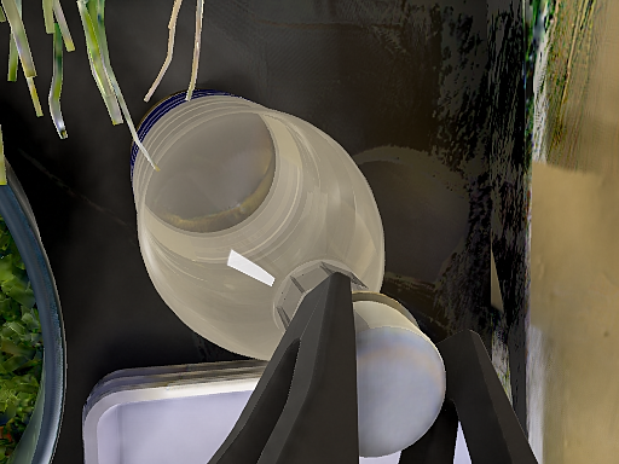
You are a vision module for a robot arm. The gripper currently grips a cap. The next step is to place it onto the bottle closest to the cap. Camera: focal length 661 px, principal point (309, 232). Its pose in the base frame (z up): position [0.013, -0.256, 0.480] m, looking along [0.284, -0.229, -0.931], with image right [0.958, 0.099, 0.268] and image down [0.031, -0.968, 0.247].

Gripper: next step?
Tilt the cap's rear end 3 deg right and 3 deg toward the bottom of the picture, pivoting on its leading end. Move the cap 0.004 m right and 0.002 m toward the bottom of the picture. Then push it straight on.
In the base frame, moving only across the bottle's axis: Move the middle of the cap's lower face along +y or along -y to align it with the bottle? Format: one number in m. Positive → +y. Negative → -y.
-0.002
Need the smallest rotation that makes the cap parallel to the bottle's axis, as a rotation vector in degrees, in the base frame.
[2, 3, 0]
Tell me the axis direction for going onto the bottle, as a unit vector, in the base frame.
[0.00, 0.00, -1.00]
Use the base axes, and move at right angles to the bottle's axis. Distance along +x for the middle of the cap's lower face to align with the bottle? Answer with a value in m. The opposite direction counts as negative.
+0.004
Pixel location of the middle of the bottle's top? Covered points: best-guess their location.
(334, 322)
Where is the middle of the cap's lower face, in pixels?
(355, 359)
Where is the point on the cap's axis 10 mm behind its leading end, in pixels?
(368, 377)
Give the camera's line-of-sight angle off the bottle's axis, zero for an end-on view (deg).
29
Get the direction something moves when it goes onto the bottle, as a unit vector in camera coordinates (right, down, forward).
[-0.27, -0.25, 0.93]
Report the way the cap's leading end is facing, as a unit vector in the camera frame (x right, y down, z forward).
[-0.22, -0.21, 0.95]
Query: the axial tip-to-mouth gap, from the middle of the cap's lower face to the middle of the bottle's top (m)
0.027
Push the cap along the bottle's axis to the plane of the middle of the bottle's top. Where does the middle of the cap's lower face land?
(322, 316)
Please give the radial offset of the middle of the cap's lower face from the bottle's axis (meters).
0.004
